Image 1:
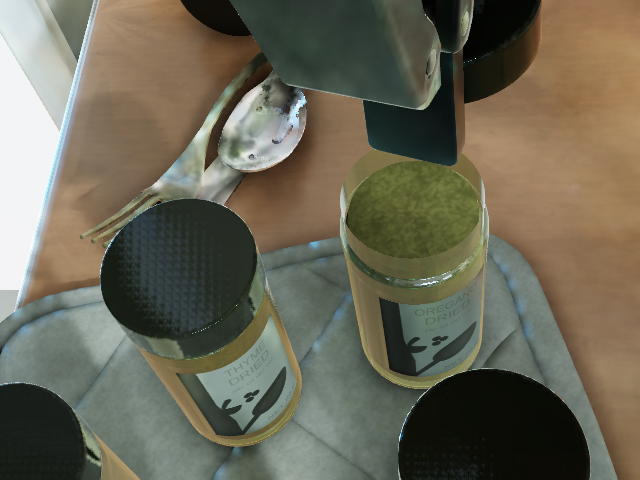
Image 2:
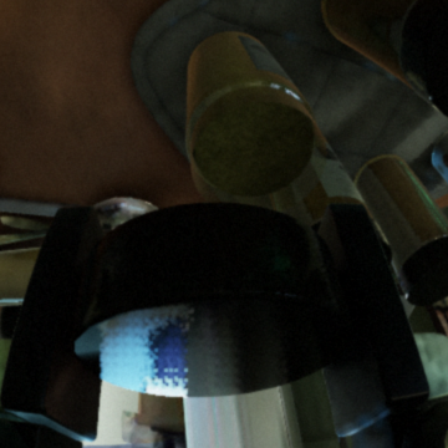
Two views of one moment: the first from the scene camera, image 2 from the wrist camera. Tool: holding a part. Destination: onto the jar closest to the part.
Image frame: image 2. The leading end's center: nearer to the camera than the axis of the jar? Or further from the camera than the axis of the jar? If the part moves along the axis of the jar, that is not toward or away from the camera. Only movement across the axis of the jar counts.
Nearer
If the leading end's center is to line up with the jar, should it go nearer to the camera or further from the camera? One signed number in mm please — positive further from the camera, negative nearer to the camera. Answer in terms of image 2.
+8.0
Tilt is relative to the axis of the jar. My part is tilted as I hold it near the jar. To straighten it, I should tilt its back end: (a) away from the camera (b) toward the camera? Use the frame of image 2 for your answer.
b
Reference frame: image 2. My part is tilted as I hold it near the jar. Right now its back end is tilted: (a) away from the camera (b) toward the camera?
a
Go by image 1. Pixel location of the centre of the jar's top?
(412, 213)
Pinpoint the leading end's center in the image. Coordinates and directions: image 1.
(447, 37)
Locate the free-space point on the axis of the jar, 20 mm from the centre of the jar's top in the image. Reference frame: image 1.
(410, 172)
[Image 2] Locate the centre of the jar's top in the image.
(255, 149)
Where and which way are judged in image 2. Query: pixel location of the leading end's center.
(209, 292)
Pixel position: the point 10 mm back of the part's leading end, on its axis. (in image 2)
(212, 344)
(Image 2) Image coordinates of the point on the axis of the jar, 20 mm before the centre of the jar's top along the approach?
(267, 189)
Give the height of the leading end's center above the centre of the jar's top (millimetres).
54.8 mm
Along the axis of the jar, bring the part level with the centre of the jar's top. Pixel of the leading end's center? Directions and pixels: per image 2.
(200, 136)
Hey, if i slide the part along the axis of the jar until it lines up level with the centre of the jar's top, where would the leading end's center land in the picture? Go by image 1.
(448, 171)
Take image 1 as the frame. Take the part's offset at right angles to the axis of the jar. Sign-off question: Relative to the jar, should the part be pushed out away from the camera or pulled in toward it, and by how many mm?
In toward the camera, 14.1 mm
